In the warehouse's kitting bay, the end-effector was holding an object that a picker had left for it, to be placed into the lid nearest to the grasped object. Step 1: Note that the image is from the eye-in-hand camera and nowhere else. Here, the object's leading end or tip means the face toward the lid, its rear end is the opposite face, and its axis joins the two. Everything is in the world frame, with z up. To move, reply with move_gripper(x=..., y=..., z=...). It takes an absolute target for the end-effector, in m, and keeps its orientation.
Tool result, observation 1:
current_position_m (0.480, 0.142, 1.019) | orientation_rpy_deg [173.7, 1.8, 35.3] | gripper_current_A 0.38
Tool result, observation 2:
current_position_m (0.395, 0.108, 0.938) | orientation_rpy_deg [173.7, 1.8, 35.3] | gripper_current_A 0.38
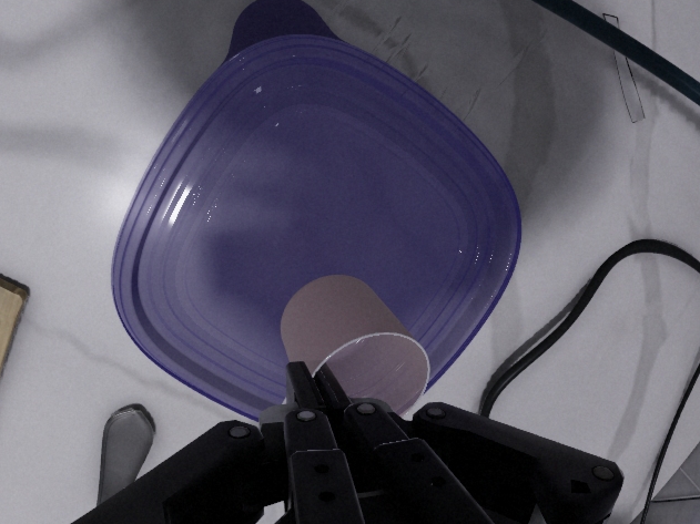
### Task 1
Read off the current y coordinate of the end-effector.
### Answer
0.108 m

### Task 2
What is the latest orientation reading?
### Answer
[173.7, 1.8, 35.3]

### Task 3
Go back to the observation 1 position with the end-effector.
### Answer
move_gripper(x=0.480, y=0.142, z=1.019)
